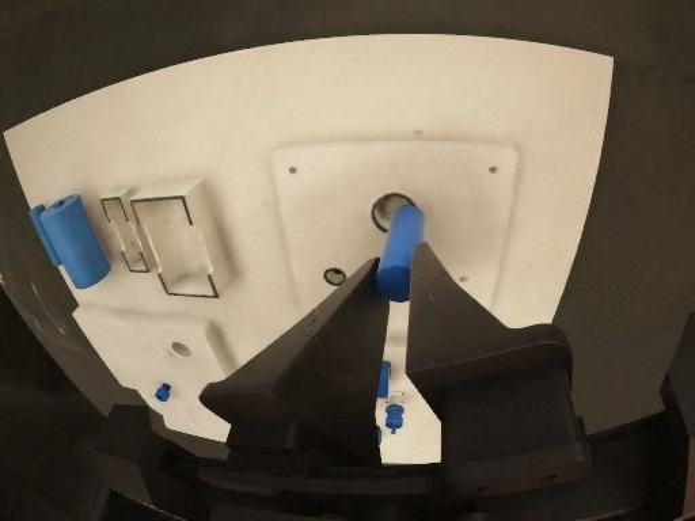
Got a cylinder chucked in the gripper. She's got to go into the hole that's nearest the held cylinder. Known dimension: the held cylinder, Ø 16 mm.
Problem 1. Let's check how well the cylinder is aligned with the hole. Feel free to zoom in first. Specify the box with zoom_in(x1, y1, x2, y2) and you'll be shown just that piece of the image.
zoom_in(350, 150, 510, 310)
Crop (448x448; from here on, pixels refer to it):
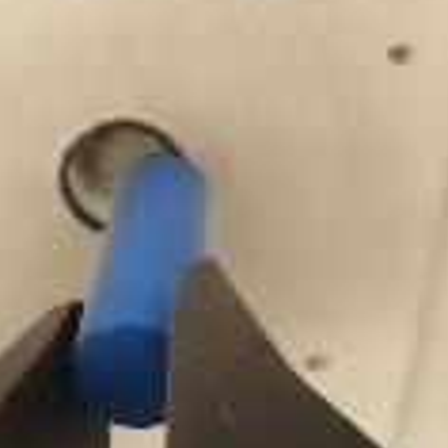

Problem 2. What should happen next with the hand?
Swing the cylinder's tail end 5 degrees right and 3 degrees to the far side, pivoting on its leading end. Move the cylinder 6.3 mm left. Then push it straight in.

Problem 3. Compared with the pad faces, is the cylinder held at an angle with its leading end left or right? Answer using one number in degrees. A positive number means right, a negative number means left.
0
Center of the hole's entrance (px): (124, 178)
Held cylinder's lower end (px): (162, 197)
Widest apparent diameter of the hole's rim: 110 px
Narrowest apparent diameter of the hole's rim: 98 px
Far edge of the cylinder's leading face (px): (162, 240)
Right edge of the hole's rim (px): (180, 178)
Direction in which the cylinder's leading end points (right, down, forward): [0.21, -0.53, 0.82]
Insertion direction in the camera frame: [0.13, -0.58, 0.81]
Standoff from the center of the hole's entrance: 5.6 mm
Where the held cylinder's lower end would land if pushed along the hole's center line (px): (162, 180)
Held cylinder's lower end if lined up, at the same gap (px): (124, 195)
